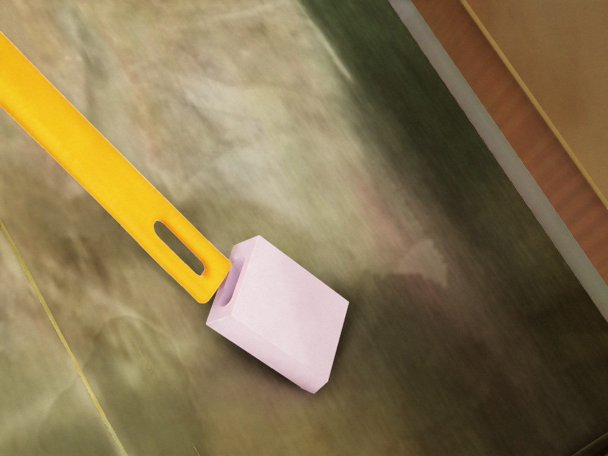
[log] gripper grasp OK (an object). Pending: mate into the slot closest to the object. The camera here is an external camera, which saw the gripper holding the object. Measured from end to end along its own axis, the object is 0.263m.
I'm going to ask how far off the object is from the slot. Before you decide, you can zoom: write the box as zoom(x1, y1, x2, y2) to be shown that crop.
zoom(20, 110, 250, 340)
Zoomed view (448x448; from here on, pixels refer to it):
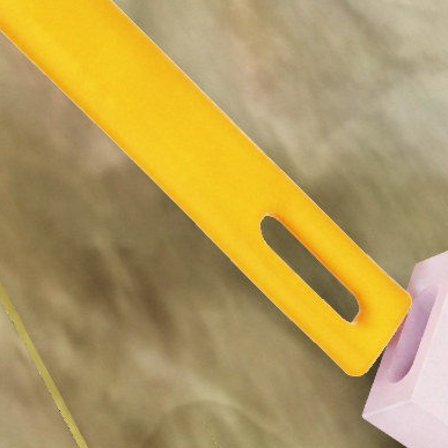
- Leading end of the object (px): (387, 341)
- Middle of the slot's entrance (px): (412, 333)
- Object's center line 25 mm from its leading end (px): (294, 249)
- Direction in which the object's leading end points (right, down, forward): [0.65, 0.70, 0.29]
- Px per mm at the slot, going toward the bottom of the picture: 5.4
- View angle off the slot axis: 64 degrees
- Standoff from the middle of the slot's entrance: 3 mm
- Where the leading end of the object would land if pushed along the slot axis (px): (397, 349)

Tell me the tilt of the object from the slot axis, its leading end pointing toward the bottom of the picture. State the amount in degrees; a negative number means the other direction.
10

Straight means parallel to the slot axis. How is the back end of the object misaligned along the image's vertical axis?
Tilted up

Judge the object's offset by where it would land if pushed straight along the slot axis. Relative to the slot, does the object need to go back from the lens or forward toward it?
Forward toward the lens, 1 mm.

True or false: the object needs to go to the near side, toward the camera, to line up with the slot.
True

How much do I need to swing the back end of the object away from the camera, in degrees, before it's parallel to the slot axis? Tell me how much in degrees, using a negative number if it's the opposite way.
-10

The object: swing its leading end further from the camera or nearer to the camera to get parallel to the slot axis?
Further
